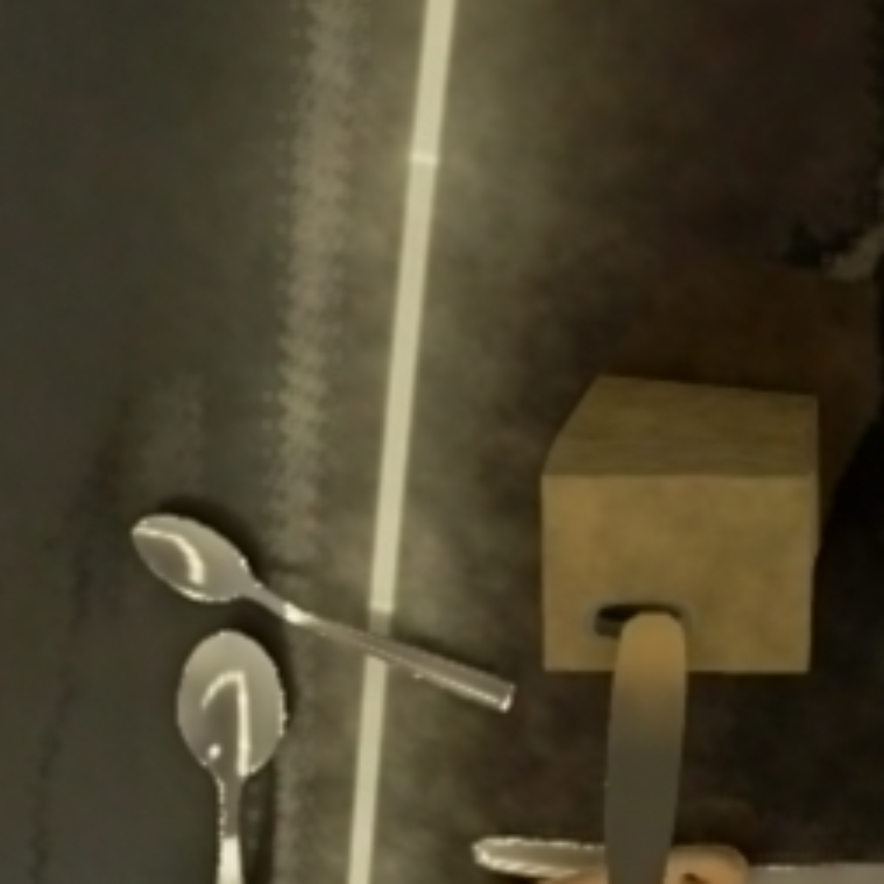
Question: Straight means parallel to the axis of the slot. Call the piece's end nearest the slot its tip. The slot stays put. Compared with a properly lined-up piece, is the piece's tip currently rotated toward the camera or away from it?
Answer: The tip is rotated 12.6° toward the camera.
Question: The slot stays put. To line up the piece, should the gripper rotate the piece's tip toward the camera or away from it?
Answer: Rotate the tip 12.6° away from the camera.
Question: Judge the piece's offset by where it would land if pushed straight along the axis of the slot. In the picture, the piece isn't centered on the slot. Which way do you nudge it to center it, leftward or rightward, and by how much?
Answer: Leftward, 3.0 mm
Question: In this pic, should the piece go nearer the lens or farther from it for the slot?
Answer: Farther
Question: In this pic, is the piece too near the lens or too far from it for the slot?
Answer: Too near
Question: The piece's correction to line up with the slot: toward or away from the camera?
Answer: Away
